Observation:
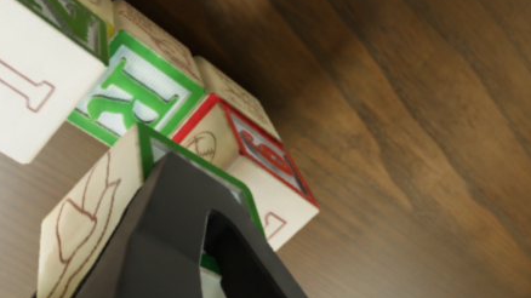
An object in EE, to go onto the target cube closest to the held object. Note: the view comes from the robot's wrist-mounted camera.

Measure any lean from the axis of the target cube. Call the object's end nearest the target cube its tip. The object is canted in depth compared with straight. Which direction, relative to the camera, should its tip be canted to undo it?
Away from the camera
